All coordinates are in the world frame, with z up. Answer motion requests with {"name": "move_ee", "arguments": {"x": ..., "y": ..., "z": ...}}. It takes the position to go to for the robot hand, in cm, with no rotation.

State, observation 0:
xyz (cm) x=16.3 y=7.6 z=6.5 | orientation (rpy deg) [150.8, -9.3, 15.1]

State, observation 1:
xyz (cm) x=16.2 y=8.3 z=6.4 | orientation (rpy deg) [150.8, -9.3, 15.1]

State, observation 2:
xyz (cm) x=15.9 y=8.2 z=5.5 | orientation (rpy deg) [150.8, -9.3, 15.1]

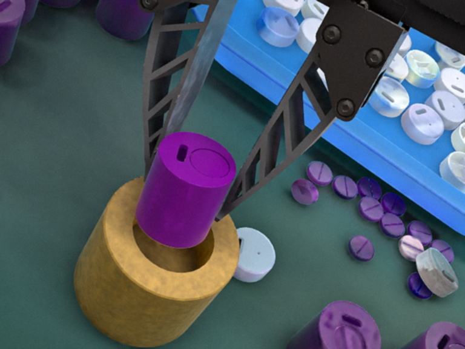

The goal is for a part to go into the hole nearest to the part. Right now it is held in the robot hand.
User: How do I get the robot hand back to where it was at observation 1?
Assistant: {"name": "move_ee", "arguments": {"x": 16.2, "y": 8.3, "z": 6.4}}

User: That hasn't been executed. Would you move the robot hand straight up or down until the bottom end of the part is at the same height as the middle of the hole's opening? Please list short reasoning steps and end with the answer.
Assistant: Now at x=15.9 y=8.2 z=5.5
Move by x=0.0 y=0.0 z=-0.5
x: 15.9 + 0.0 = 15.9
y: 8.2 + 0.0 = 8.2
z: 5.5 - 0.5 = 5.0
=> {"name": "move_ee", "arguments": {"x": 15.9, "y": 8.2, "z": 5.0}}

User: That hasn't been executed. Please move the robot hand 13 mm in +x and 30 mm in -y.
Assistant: {"name": "move_ee", "arguments": {"x": 17.2, "y": 5.2, "z": 5.5}}
